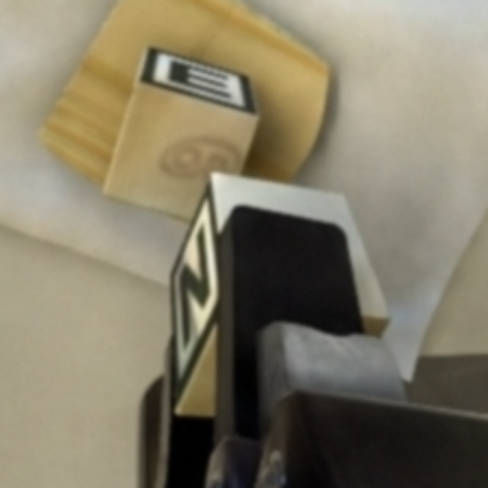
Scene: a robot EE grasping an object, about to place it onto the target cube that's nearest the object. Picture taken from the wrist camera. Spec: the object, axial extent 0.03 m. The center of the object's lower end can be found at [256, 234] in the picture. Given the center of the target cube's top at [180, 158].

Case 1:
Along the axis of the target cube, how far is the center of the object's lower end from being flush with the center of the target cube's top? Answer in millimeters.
14 mm
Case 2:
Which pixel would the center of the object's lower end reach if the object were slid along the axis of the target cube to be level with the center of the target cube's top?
[250, 201]
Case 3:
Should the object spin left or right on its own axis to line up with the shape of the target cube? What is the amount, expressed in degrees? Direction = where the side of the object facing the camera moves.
right, 0.4 degrees
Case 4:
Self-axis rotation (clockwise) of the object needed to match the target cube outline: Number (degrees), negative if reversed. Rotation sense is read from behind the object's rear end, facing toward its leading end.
+0.4
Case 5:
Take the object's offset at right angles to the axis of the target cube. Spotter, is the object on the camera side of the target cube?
No
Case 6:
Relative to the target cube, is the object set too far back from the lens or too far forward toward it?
Too far back from the lens, 12 mm.
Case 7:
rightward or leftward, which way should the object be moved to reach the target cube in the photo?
leftward
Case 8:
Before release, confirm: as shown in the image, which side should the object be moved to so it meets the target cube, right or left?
Left
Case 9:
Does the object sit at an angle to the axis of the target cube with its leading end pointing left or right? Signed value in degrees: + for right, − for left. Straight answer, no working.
-2.5
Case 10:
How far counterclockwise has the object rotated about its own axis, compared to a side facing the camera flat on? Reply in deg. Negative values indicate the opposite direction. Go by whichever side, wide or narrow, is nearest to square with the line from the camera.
-27.3
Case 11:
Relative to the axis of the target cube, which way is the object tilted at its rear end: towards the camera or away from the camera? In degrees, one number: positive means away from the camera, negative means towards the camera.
+15.6
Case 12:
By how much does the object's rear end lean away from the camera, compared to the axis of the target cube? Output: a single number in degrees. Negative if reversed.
+15.6
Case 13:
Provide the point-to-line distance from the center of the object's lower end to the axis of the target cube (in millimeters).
20 mm
